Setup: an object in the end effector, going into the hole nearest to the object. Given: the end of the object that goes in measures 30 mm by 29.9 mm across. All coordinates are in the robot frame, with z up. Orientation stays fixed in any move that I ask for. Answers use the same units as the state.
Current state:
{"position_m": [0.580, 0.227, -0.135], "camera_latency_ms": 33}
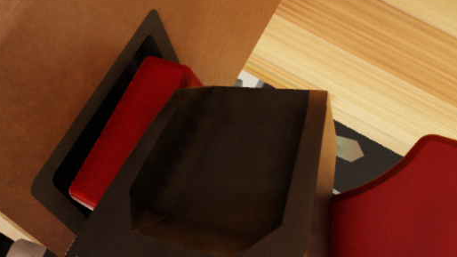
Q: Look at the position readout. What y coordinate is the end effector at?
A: 0.227 m
